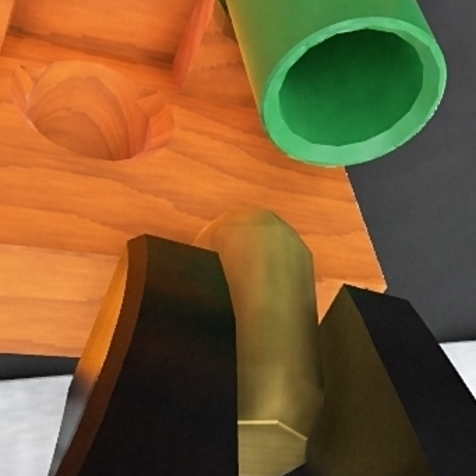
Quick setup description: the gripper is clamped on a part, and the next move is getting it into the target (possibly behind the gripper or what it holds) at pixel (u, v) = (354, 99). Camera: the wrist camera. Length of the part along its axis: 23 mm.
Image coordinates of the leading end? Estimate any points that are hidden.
x=248, y=239

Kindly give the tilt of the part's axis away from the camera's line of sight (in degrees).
44.6°

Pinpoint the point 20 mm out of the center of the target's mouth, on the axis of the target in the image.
x=417, y=260

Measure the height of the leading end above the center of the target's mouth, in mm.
9.0 mm

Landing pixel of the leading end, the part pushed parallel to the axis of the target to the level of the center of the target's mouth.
x=230, y=170

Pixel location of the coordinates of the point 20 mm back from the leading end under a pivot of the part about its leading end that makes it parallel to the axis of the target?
x=296, y=427

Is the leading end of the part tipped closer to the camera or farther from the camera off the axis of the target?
Farther

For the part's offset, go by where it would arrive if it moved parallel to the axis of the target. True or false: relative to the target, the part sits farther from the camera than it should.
True

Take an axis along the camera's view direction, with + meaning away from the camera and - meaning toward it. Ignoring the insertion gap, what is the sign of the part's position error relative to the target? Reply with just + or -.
+

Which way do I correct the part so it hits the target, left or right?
right
